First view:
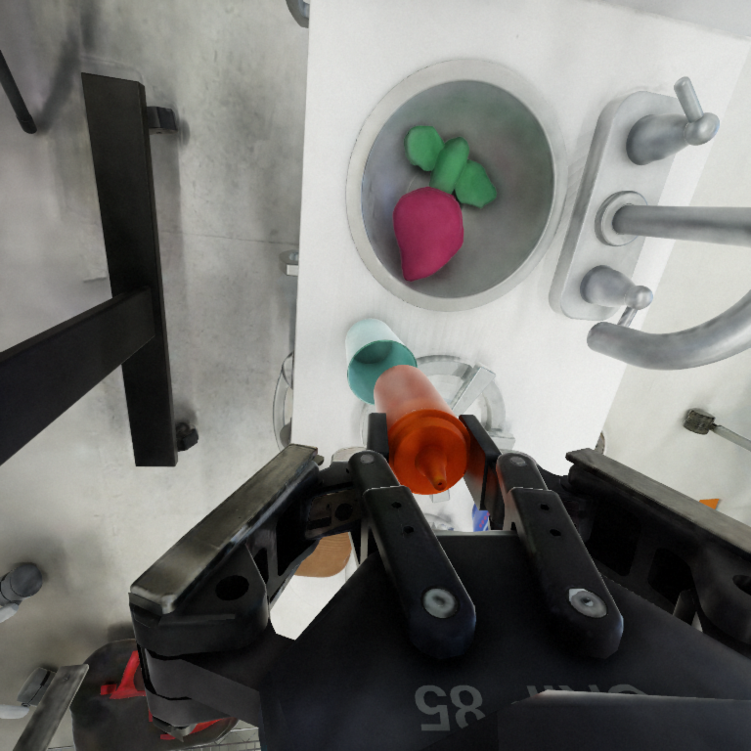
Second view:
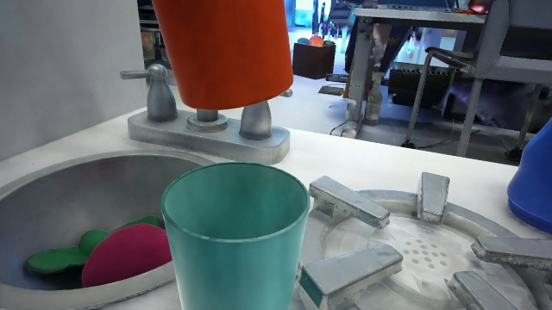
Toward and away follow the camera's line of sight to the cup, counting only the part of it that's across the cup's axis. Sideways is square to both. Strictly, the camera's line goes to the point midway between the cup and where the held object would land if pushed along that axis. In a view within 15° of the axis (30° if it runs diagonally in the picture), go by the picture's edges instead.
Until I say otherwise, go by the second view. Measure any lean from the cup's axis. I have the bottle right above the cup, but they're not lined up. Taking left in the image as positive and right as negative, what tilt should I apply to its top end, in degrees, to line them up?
-11°
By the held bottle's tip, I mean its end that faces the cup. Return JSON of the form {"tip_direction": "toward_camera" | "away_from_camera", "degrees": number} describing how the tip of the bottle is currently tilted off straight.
{"tip_direction": "away_from_camera", "degrees": 2}
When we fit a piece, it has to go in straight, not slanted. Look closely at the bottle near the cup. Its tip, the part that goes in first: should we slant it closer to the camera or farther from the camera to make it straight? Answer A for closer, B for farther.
A
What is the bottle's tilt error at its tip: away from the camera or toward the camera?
The tip is off by 2° away from the camera.
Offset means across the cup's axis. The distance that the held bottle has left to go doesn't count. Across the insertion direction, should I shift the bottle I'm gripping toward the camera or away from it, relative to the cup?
I should shift it toward the camera.
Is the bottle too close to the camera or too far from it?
Too far
